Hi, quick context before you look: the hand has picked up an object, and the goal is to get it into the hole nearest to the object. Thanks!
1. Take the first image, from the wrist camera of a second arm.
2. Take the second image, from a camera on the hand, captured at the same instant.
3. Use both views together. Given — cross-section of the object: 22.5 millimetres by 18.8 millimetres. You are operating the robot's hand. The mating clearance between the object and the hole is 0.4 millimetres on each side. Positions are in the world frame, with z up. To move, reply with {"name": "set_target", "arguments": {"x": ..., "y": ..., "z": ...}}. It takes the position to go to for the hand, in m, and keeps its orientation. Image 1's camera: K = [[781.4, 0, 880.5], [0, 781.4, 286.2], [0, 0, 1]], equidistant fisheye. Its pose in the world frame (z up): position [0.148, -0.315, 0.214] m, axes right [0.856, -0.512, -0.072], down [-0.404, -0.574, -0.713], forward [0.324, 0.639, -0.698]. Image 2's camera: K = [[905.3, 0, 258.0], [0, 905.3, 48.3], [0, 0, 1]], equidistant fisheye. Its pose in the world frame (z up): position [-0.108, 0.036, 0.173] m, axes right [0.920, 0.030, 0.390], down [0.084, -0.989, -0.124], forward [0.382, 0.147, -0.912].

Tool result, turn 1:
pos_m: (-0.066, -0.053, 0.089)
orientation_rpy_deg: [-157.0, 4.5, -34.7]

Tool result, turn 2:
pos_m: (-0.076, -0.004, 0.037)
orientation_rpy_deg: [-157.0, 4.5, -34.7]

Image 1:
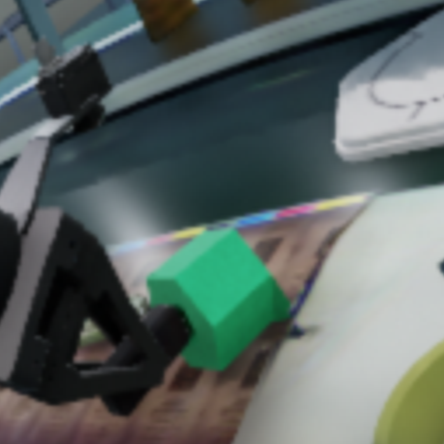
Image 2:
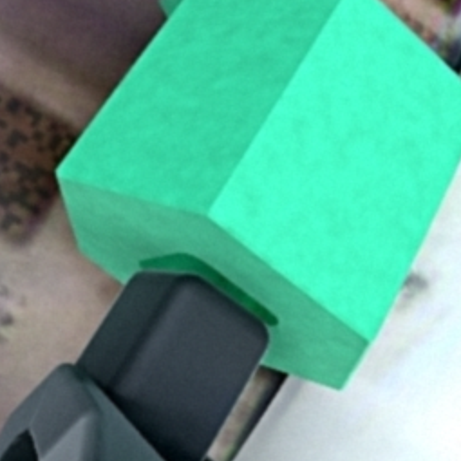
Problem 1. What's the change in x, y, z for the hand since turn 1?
(-0.010, 0.049, -0.052)
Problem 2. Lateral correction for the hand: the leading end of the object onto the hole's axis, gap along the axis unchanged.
{"name": "set_target", "arguments": {"x": -0.076, "y": -0.005, "z": 0.033}}
